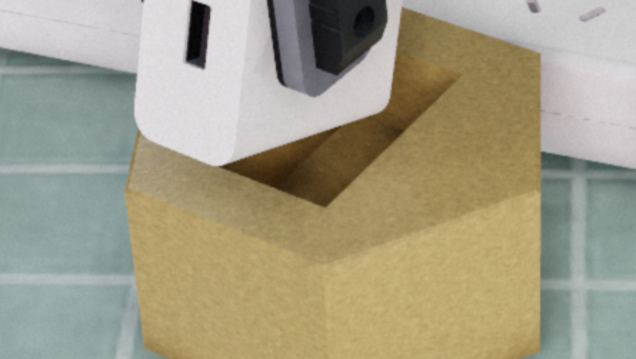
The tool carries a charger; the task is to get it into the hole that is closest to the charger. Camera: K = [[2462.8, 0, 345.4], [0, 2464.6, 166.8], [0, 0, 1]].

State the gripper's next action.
Tilt the charger's rear end 10° left and 16° towards the camera, pivoting on its leading end. Turn it 5° counterclockwise, as seen from its rear end. Move the charger 15.6 mm right and 15.2 mm away from the camera. Then push it straight in.
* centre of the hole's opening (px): (338, 117)
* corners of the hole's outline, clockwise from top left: (209, 163), (351, 35), (463, 74), (325, 207)
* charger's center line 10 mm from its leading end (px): (267, 79)
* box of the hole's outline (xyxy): [209, 35, 463, 207]
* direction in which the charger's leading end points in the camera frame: [-0.12, 0.93, 0.36]
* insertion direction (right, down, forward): [0.04, 0.79, 0.61]
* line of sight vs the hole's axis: 53°
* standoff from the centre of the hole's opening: 10.4 mm
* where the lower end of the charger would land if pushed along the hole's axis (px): (265, 168)
